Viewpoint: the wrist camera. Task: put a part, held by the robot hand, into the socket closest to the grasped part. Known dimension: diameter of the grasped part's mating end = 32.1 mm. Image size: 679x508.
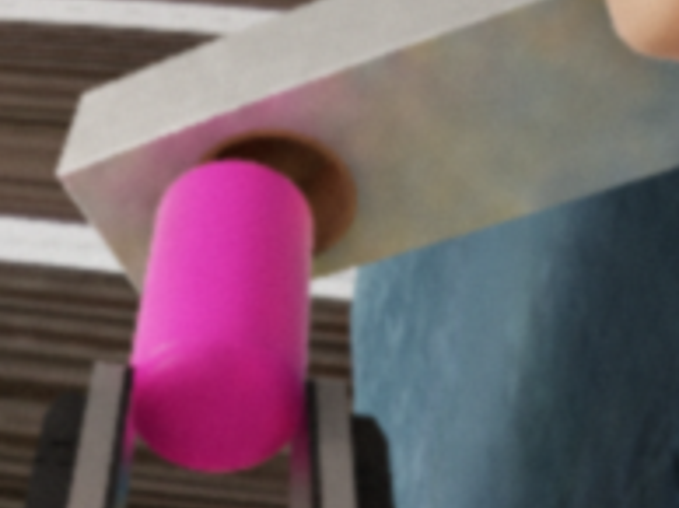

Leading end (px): (234, 226)
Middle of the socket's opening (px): (271, 201)
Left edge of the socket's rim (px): (193, 195)
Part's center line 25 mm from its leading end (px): (228, 304)
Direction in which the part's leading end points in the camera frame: [0.13, -0.61, 0.78]
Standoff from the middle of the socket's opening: 11 mm
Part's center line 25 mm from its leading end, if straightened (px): (226, 311)
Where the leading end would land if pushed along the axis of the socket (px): (237, 192)

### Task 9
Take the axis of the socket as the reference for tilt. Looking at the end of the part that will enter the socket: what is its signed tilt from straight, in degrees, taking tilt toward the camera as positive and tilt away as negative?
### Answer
-4°

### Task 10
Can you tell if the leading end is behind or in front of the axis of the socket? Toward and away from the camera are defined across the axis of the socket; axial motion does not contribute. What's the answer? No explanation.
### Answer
In front
